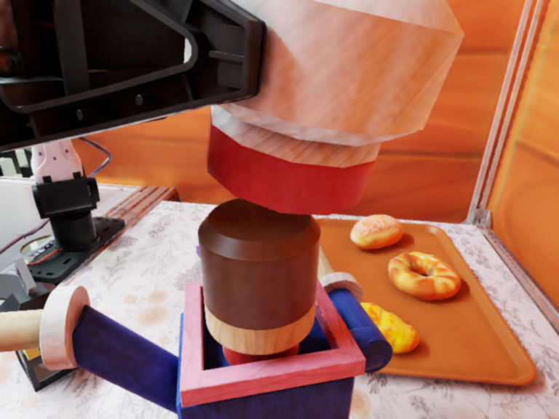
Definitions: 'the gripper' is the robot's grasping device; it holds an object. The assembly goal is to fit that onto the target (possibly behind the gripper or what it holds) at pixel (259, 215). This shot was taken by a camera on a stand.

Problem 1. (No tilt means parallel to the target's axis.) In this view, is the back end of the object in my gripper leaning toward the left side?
No

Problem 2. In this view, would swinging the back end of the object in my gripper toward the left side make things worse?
No

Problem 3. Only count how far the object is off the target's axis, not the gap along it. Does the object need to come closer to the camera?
Yes.

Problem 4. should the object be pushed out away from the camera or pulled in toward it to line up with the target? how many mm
pulled in toward the camera, 2.4 mm

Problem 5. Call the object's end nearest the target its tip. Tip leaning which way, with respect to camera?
Away from the camera.

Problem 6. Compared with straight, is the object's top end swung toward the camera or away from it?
The top end is swung toward the camera.

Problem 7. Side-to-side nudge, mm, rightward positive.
-9.5 mm

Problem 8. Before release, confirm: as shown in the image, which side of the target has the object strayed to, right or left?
Right
